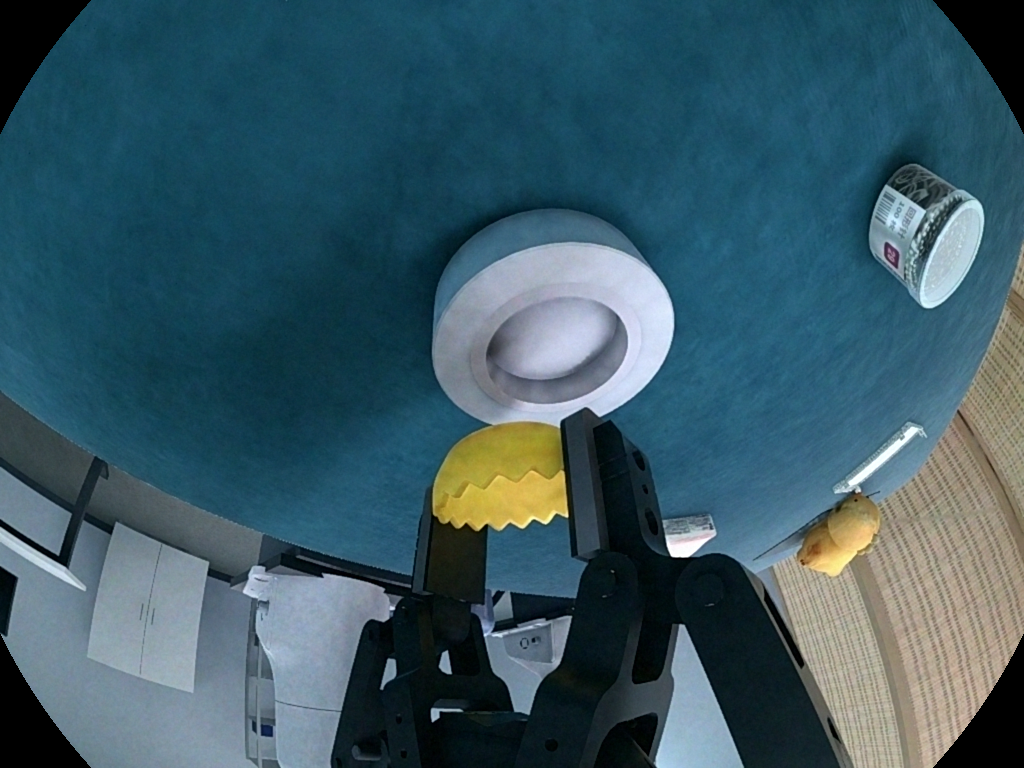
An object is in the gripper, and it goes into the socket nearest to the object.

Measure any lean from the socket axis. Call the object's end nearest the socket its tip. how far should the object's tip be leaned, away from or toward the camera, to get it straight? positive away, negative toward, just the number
+8°

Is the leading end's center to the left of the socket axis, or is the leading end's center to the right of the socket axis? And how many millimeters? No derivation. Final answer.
Left, 20.2 mm

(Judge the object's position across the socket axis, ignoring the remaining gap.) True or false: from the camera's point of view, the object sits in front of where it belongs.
False

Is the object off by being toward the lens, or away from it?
Away from the lens, 7.8 mm.
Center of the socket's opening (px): [558, 356]
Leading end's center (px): [510, 443]
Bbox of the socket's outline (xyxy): [485, 296, 627, 403]
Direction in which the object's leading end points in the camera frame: [-0.14, -0.81, 0.56]
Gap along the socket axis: 23.5 mm
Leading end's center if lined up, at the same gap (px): [575, 413]
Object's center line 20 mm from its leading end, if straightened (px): [518, 503]
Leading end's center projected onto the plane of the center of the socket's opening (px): [502, 385]
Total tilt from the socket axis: 8°
